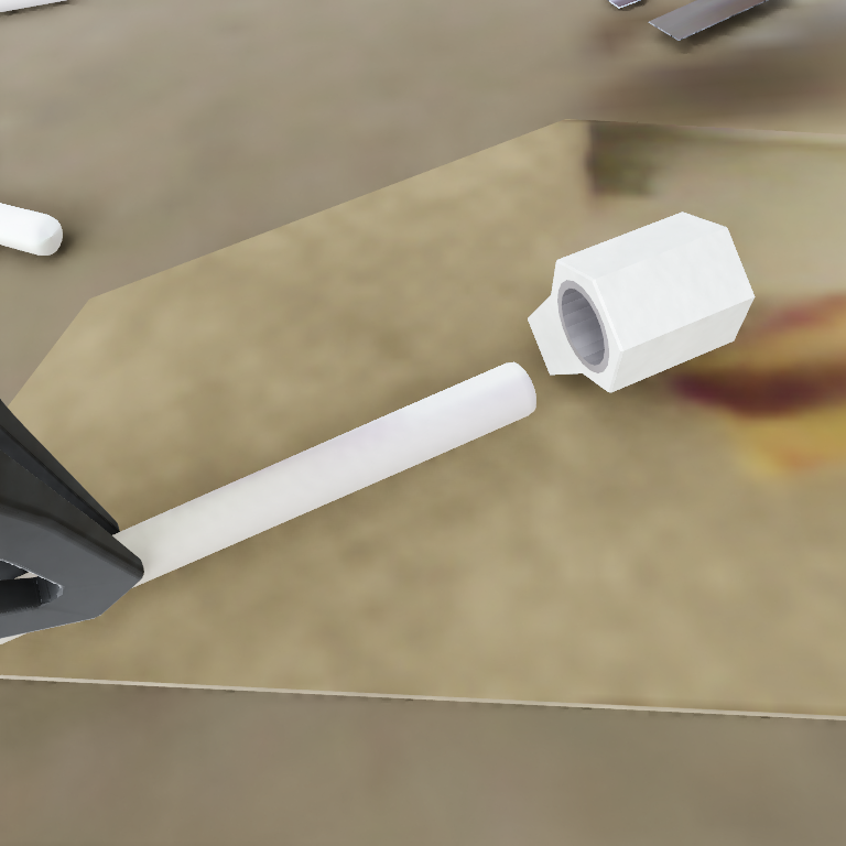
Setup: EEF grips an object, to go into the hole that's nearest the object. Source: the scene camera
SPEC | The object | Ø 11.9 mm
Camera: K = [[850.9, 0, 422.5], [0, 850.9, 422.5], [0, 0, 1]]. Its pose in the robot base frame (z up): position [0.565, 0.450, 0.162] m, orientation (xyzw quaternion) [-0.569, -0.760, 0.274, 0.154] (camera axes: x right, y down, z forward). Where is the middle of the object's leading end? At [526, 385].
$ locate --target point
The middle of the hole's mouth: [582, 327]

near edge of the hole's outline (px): [598, 319]
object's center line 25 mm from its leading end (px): [417, 432]
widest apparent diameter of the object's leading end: 54 px
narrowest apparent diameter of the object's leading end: 17 px
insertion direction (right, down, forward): [0.91, -0.37, 0.19]
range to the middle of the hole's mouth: 18.0 cm
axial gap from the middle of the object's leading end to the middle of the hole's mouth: 15 mm
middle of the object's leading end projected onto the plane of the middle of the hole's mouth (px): [588, 359]
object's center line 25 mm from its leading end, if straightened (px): [417, 430]
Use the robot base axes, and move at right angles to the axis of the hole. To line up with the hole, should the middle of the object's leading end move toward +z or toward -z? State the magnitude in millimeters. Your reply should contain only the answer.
+z, 7 mm
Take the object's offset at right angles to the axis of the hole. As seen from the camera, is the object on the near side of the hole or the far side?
far
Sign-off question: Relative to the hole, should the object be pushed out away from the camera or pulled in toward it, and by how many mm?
In toward the camera, 4 mm
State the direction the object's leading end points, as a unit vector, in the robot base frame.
[-0.68, 0.73, 0.01]
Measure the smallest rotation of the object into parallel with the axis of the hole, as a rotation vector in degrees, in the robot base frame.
[-1, -1, -1]
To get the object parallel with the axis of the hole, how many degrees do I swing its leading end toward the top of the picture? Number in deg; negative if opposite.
-1
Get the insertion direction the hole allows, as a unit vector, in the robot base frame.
[-0.67, 0.74, 0.00]
